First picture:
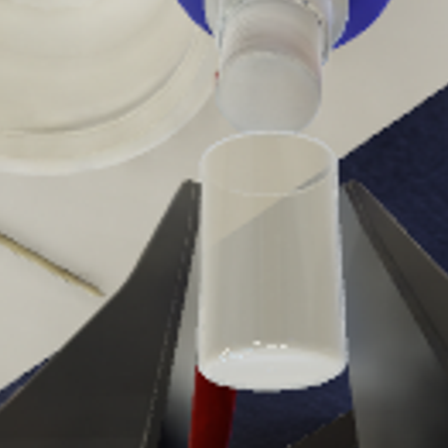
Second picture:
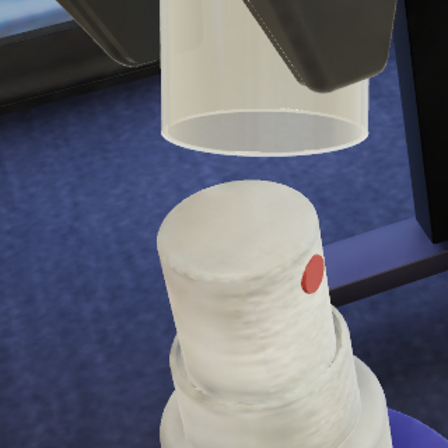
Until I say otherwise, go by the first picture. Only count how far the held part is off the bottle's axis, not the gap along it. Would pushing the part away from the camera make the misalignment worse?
Yes
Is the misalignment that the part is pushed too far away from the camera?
Yes
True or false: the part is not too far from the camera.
False
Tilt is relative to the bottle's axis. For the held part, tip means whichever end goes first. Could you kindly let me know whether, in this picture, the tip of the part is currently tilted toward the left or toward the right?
The tip is tilted toward the left.
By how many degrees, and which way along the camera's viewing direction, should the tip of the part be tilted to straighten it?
21° away from the camera
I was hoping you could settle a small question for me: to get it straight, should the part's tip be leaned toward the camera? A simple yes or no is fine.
No
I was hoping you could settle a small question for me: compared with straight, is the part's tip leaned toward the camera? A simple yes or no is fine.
Yes
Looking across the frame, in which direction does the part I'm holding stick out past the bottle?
To the right.
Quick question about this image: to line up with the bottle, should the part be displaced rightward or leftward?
It should be displaced leftward.
